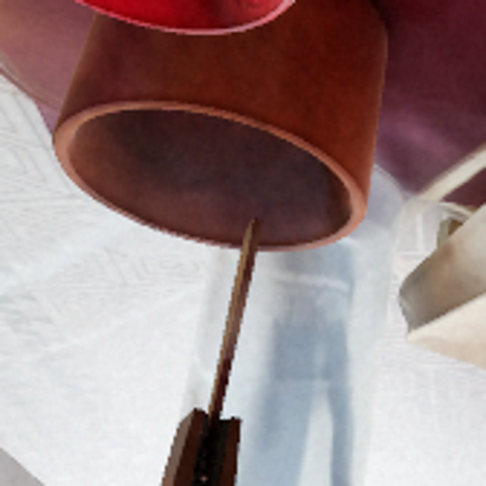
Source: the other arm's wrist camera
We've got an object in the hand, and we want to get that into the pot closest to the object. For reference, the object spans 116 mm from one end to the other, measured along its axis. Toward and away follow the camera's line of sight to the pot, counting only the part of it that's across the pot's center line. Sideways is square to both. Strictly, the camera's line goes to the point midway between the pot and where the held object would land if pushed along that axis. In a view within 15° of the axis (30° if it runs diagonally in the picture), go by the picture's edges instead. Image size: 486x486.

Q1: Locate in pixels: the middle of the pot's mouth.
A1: (213, 184)
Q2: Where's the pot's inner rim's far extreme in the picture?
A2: (203, 239)
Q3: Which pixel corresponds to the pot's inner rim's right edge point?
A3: (350, 216)
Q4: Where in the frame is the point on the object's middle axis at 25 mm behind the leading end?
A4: (243, 275)
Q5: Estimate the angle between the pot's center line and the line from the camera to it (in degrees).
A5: 64
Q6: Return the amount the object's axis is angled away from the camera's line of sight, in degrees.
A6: 61
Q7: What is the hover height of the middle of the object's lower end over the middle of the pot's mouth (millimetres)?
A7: 5.6
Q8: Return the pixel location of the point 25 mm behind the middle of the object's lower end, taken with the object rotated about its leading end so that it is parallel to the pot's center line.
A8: (243, 276)
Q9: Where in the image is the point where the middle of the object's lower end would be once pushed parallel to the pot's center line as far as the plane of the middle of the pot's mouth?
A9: (256, 213)
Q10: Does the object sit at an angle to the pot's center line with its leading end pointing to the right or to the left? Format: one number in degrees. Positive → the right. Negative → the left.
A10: 0
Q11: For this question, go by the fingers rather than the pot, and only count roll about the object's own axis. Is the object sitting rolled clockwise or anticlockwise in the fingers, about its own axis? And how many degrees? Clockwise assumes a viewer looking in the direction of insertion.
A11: Can't tell exactly from this view: probably between 8 deg clockwise and 33 deg anticlockwise. I'd look again from closer, or from another side.
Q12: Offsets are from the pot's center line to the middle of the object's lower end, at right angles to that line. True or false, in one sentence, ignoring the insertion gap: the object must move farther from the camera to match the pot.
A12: False, it must not move farther from the camera.
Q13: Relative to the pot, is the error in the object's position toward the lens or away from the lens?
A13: Away from the lens
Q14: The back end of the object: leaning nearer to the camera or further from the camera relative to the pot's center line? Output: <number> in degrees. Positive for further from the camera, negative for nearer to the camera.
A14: -4
